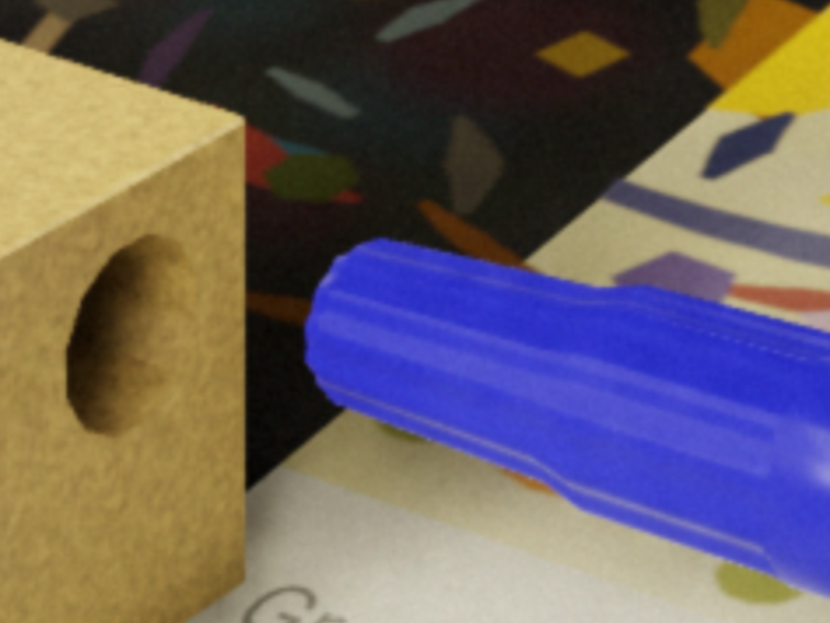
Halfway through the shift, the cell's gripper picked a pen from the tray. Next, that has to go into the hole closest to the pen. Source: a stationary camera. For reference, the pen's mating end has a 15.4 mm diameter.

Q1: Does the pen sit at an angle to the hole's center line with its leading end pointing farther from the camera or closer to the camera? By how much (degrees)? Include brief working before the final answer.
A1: If it were straight, the pen would be seen about 59° from end-on
It's seen about 58° from end-on
Its tail end leans 59 - 58 = 1° closer to the camera, so its leading end points farther from the camera
Final answer: 1 degree farther
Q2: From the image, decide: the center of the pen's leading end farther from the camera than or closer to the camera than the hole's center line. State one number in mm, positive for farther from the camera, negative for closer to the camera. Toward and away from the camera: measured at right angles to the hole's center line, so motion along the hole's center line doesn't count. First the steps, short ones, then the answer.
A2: Leading end at (348, 317), hole at (132, 335)
Gap along the axis ≈ 15.1 mm
Pushed straight in, it lands at (195, 265)
Its miss has a component of 36.8 px farther from the camera
Scale that way ≈ 6.9 px/mm
Offset = 36.8 / 6.9 = 5.3 mm
Final answer: 5.3
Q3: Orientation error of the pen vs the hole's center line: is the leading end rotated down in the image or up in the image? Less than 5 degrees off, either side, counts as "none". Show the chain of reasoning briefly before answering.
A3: Leading end at (348, 317)
30 mm back along its center line: (672, 414)
If it were straight, that would be at (671, 426)
The difference has a component of 11.6 px up in the image
At about 13.23 px/mm, that's 11.6 / 13.23 = 0.9 mm
Its tail end leans asin(0.9 / 30) = 2° that way, so its leading end points down in the image
Final answer: none
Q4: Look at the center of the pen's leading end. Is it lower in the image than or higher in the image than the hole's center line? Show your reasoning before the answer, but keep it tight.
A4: Leading end at (348, 317), hole at (132, 335)
Gap along the axis ≈ 15.1 mm
Pushed straight in, it lands at (195, 265)
Its miss has a component of 87.0 px up in the image
Scale that way ≈ 12.54 px/mm
Offset = 87.0 / 12.54 = 6.9 mm
Final answer: higher
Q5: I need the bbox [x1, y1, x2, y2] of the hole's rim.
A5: [66, 233, 195, 437]
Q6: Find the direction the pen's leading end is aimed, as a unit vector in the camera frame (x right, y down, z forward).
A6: [-0.84, -0.23, 0.49]
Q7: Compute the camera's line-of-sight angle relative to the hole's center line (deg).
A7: 56
